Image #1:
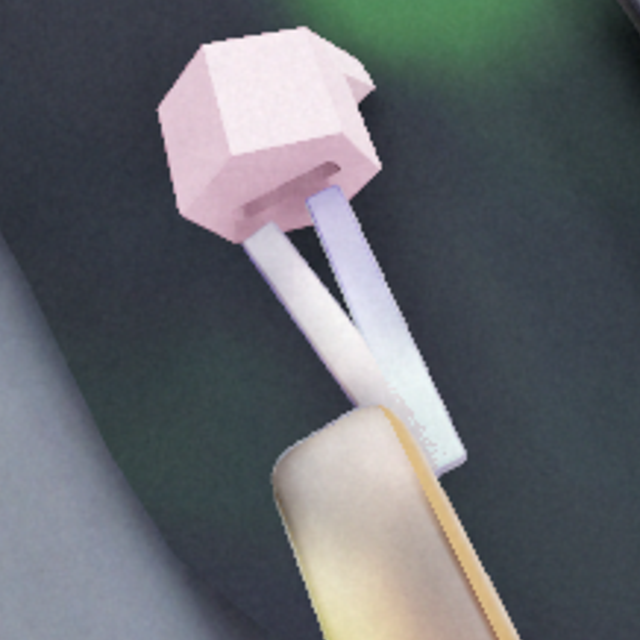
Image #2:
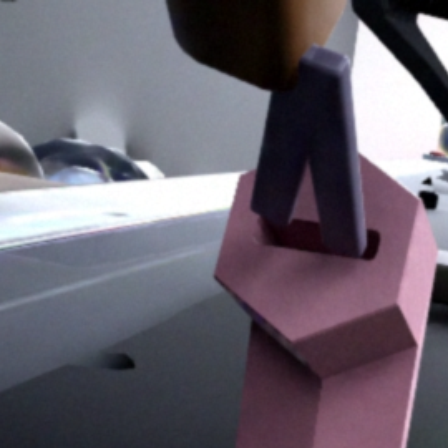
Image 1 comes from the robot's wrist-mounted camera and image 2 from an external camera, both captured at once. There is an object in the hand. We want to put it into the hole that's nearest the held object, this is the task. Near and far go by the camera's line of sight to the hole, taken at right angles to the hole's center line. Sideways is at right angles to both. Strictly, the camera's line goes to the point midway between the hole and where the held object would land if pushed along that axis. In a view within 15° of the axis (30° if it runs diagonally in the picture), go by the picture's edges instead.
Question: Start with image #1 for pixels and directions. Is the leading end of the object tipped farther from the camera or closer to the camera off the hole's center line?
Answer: Farther

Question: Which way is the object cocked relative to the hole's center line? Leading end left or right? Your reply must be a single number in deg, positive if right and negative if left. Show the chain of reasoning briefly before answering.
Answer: Leading end at [290, 211]
50 mm back along its center line: [460, 555]
If it were straight, that would be at [406, 591]
The difference has a component of 60.1 px right
At about 9.06 px/mm, that's 60.1 / 9.06 = 6.6 mm
Its back end leans asin(6.6 / 50) = 8° that way, so its leading end points left
So: -8

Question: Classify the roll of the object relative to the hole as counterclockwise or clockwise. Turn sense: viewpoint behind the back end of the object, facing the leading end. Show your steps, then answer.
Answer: Across its leading end, its midline runs from [241, 239] to [339, 184]
Matched to the hole, that would run from [245, 243] to [335, 178]
So it's rolled about 11° clockwise
So: Clockwise

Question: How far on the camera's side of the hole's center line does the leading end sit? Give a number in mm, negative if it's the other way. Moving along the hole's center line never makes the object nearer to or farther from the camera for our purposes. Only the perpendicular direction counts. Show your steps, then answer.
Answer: Image #1: leading end at [290, 211], hole at [284, 191]
Image #2: leading end at [309, 230], hole at [316, 237]
Let g be the gap along the axis, d the offset away from image #1's camera, and s the offset to the right in image #1
s ≈ 0.0 mm
In image #1 it looks 3.1 mm out along the axis: 0.88 g + 0.47 d = 3.1
In image #2 it looks -0.4 mm across the axis (right is positive): -0.88 d + 0.48 s = -0.4
Solving: g = 3.3 mm, d = 0.5 mm
So: -0.5
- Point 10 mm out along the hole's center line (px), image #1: [302, 250]
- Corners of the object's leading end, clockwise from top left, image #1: [237, 234], [336, 178], [341, 189], [244, 243]
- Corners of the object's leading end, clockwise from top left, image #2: [259, 199], [368, 245], [359, 262], [249, 216]
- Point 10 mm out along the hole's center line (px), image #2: [299, 208]
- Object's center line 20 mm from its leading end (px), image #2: [303, 156]
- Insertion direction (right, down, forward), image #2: [0.15, 0.24, 0.96]
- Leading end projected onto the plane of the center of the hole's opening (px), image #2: [314, 239]
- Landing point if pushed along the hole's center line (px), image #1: [284, 193]
